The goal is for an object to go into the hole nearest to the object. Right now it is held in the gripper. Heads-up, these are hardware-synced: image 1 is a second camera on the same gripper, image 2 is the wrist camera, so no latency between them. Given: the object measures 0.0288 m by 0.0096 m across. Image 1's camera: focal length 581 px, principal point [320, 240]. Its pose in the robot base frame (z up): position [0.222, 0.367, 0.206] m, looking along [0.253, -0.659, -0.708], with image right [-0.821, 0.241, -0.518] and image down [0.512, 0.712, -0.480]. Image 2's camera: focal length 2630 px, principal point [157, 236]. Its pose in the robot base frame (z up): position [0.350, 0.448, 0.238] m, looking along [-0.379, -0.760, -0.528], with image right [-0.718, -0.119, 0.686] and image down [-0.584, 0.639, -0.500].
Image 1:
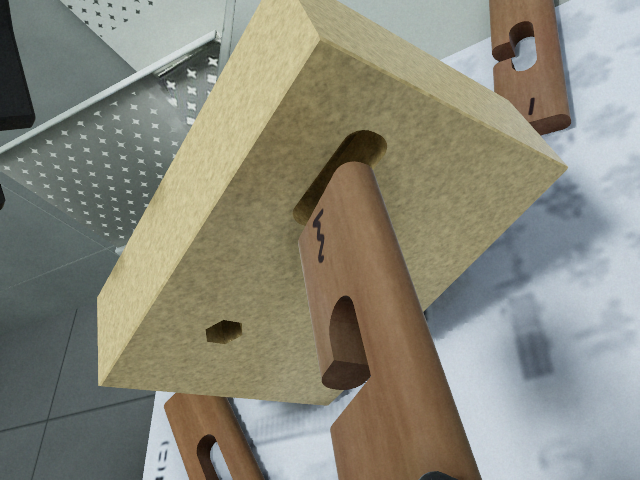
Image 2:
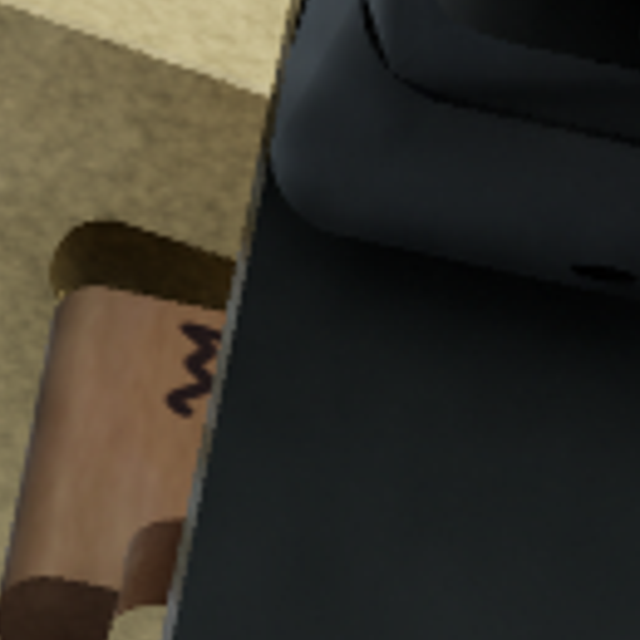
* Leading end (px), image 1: [334, 210]
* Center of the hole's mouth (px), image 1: [338, 181]
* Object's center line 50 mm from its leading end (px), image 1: [381, 397]
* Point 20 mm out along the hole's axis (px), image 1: [363, 237]
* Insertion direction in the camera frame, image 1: [-0.27, -0.70, 0.67]
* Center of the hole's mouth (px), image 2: [212, 305]
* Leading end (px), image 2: [207, 353]
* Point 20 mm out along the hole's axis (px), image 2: [194, 456]
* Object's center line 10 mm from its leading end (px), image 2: [200, 420]
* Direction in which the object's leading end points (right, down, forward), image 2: [0.08, -0.55, 0.83]
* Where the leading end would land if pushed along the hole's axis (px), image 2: [217, 269]
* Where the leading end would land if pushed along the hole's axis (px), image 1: [321, 180]
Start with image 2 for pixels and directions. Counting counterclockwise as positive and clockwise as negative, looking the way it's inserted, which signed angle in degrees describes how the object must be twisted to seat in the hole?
-9°
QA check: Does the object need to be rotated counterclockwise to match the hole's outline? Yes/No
No
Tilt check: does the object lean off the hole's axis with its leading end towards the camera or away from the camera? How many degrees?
Away, 8°
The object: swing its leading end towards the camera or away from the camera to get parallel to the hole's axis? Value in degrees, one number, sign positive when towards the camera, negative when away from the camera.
8
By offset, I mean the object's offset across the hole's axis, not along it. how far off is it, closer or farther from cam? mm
closer, 4.7 mm
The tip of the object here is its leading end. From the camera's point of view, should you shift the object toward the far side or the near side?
The far side
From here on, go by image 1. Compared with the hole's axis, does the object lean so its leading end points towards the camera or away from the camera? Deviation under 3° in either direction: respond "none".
Away
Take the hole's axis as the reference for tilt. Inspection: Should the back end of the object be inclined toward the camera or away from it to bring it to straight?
The back end should be inclined 5° away from the camera.
